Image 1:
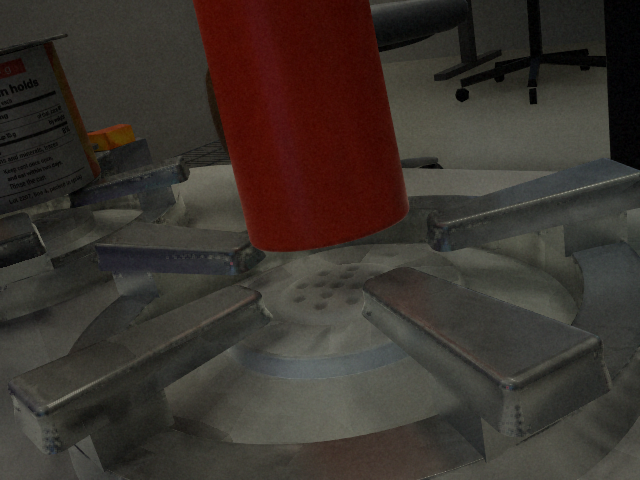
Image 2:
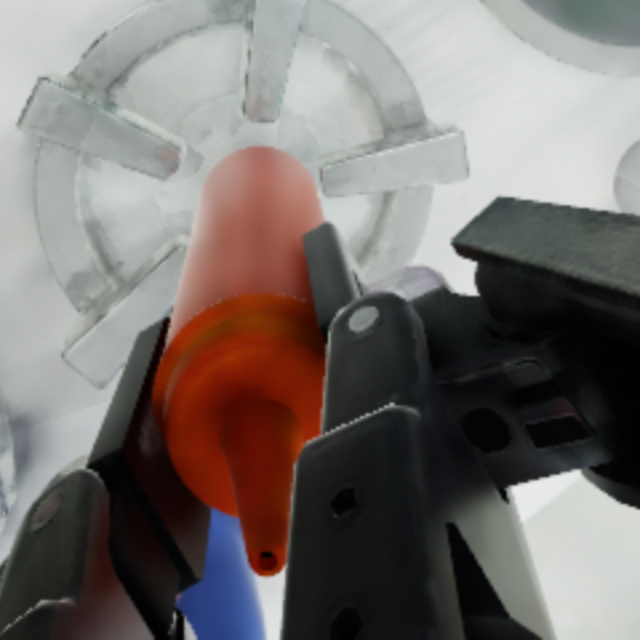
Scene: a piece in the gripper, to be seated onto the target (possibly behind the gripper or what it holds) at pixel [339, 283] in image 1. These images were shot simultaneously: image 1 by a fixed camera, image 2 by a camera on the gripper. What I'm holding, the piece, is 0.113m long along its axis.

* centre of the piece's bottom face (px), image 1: (330, 227)
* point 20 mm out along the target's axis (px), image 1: (323, 203)
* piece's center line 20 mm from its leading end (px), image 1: (310, 138)
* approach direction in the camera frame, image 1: [0.19, 0.92, 0.35]
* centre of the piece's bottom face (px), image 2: (259, 203)
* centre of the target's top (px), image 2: (243, 185)
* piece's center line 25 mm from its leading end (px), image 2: (259, 240)
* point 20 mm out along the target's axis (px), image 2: (250, 209)
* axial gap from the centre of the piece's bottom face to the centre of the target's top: 15.1 mm
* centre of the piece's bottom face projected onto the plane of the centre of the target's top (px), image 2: (252, 185)
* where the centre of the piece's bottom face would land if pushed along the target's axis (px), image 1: (342, 288)
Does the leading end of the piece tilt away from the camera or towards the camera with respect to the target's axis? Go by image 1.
towards
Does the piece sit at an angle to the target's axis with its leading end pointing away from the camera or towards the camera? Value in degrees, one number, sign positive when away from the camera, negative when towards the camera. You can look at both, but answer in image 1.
-7
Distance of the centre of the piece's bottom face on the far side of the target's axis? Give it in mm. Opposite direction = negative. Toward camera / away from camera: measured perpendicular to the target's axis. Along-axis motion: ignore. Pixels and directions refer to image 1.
-3.0
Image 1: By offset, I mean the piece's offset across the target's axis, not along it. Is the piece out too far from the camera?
No
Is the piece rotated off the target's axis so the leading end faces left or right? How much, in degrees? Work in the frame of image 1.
1° right
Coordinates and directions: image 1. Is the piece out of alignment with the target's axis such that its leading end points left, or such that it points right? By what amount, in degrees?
1° right
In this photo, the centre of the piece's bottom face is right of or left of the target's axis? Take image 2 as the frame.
right
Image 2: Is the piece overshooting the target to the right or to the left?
right
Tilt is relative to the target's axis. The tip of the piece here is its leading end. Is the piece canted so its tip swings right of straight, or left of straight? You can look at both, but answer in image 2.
Right
